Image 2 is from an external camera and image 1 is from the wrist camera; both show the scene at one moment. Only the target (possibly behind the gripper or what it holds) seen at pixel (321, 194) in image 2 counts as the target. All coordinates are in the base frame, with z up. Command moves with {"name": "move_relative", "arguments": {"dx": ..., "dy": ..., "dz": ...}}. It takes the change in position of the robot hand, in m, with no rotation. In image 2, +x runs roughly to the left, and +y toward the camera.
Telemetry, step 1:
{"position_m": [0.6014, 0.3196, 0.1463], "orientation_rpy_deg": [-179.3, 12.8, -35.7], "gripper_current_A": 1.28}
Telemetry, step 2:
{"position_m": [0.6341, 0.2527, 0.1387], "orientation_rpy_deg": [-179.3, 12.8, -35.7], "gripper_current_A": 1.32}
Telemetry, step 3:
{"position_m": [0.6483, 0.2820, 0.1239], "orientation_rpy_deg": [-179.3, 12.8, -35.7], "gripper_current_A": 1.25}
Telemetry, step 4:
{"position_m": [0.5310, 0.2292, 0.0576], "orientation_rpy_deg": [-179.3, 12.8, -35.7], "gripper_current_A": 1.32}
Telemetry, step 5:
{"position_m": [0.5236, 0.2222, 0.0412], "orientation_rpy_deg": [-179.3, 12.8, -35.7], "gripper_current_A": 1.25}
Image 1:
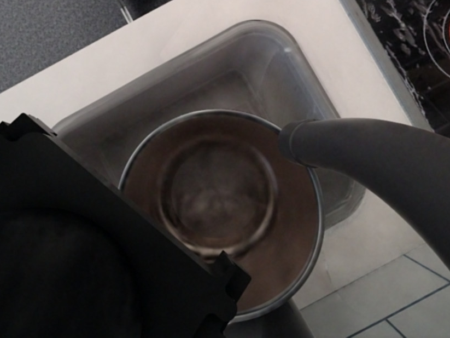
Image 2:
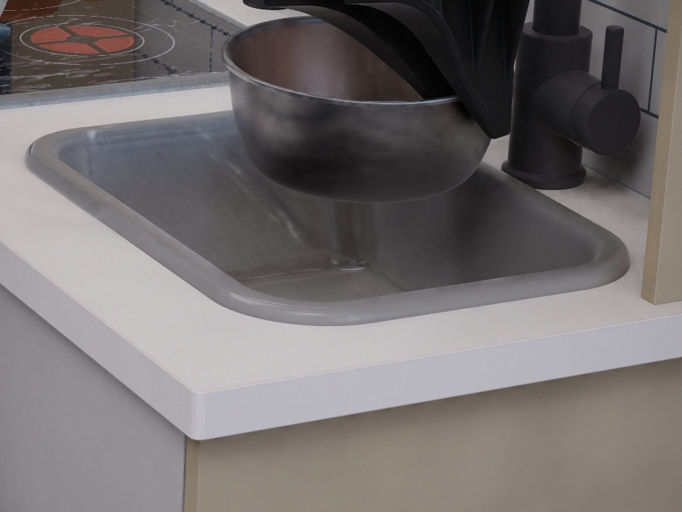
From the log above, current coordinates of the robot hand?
[0.5236, 0.2222, 0.0412]
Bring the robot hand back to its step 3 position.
{"name": "move_relative", "arguments": {"dx": 0.1247, "dy": 0.0598, "dz": 0.0827}}
